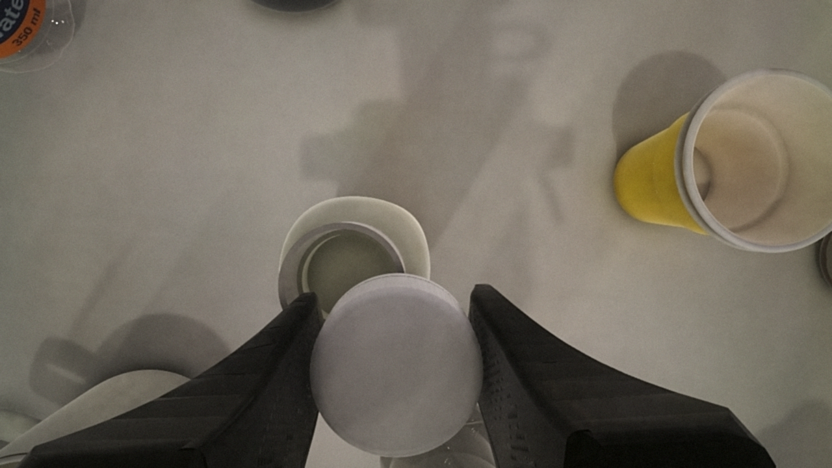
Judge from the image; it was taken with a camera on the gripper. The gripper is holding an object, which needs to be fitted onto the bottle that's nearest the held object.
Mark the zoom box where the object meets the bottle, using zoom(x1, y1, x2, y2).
zoom(220, 118, 570, 468)
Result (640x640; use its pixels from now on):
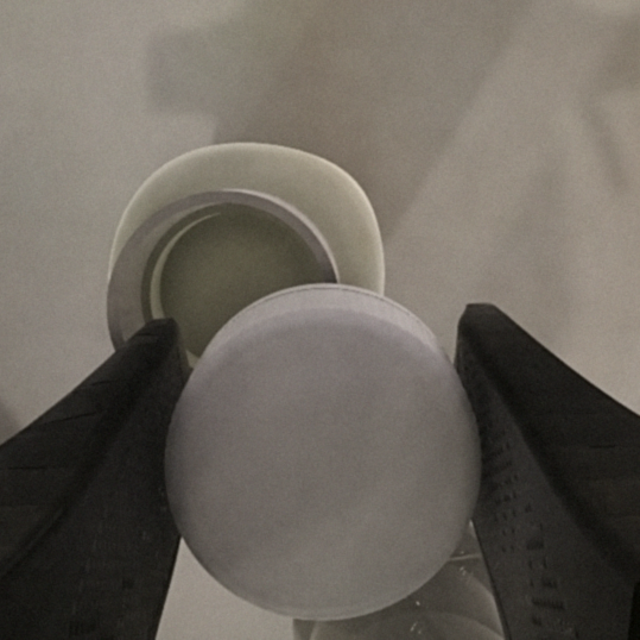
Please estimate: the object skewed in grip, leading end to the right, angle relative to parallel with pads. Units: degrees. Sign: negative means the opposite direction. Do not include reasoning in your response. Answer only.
0
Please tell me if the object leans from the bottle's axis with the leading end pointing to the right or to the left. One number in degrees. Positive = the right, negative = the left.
1
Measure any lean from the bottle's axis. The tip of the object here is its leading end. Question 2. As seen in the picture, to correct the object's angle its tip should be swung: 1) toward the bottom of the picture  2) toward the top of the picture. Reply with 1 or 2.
1
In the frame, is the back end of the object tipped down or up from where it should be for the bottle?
down
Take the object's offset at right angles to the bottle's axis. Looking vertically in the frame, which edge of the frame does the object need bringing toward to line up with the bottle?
The top edge
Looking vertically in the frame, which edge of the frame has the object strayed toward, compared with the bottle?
The bottom edge
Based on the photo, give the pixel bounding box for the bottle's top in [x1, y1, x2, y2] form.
[106, 190, 340, 423]
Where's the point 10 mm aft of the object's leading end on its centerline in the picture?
[324, 447]
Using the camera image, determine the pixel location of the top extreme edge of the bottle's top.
[223, 189]
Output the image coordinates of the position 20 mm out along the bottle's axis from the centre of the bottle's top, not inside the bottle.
[205, 328]
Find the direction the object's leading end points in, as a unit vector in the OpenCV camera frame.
[-0.03, -0.07, 1.00]
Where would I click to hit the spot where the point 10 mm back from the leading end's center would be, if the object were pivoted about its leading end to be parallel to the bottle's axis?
[325, 442]
